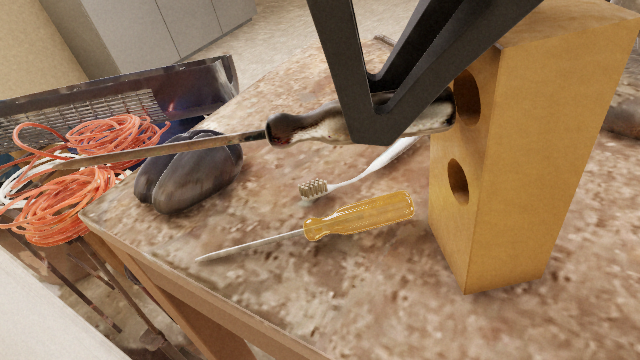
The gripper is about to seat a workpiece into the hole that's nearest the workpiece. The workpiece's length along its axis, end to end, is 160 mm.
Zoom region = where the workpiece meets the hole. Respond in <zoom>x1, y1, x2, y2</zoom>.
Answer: <zoom>310, 0, 550, 240</zoom>
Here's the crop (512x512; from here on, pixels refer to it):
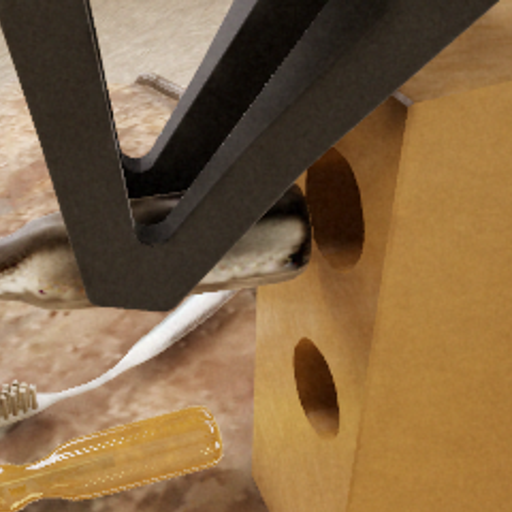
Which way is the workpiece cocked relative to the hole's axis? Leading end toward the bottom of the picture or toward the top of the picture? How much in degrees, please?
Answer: Down, 4°
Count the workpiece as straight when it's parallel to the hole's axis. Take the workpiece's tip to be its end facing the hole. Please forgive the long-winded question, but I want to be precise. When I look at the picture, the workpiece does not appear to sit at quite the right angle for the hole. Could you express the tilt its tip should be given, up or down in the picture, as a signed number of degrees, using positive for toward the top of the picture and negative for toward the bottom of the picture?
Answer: +4°
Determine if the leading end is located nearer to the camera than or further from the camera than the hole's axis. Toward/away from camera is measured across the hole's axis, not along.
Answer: Further
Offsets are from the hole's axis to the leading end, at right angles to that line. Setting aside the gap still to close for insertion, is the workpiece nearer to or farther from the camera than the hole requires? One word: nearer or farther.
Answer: farther
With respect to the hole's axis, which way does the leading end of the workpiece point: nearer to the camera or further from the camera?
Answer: Nearer
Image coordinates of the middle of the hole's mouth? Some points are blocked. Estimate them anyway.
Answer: x=332, y=210
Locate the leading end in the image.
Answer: x=307, y=226
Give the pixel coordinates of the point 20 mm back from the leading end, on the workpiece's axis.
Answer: x=188, y=244
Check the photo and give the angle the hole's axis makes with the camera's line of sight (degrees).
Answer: 67°
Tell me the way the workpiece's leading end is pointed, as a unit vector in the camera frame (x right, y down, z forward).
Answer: [0.99, -0.13, -0.11]
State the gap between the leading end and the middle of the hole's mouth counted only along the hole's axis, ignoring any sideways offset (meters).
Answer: 0.0023 m
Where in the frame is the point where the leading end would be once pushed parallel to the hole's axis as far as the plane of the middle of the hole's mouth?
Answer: x=320, y=223
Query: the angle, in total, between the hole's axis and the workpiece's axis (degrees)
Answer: 8°
